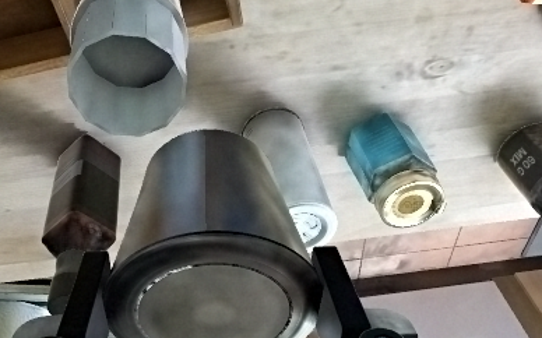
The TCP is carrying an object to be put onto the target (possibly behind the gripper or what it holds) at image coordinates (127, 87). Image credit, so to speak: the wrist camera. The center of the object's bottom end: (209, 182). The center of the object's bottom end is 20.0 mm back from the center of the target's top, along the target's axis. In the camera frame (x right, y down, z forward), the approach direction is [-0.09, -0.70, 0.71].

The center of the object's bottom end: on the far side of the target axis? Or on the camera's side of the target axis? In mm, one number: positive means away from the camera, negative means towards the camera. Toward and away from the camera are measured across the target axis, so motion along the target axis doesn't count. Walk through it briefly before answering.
Leading end at (209, 182), target at (127, 87)
Gap along the axis ≈ 20.0 mm
Pushed straight on, it lands at (205, 150)
Its miss has a component of 64.7 px away from the camera
Scale that way ≈ 2.23 px/mm
Offset = 64.7 / 2.23 = 29.0 mm
Final answer: 29.0
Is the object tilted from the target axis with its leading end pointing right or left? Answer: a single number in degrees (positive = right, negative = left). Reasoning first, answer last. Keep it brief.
Leading end at (209, 182)
50 mm back along its center line: (212, 287)
If it were straight, that would be at (222, 289)
The difference has a component of 10.4 px left
At about 3.27 px/mm, that's 10.4 / 3.27 = 3.2 mm
Its tail end leans asin(3.2 / 50) = 4° that way, so its leading end points right
Final answer: 4
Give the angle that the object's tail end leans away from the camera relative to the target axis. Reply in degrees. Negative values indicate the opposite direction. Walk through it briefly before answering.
Leading end at (209, 182)
50 mm back along its center line: (212, 287)
If it were straight, that would be at (222, 289)
The difference has a component of 2.3 px towards the camera
At about 2.03 px/mm, that's 2.3 / 2.03 = 1.1 mm
Its tail end leans asin(1.1 / 50) = 1° that way, so its leading end points away from the camera
Final answer: -1
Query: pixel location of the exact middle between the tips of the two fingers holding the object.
(212, 263)
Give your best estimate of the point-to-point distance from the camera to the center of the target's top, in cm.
19.2 cm
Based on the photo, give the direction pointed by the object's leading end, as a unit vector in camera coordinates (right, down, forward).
[-0.03, -0.68, 0.73]
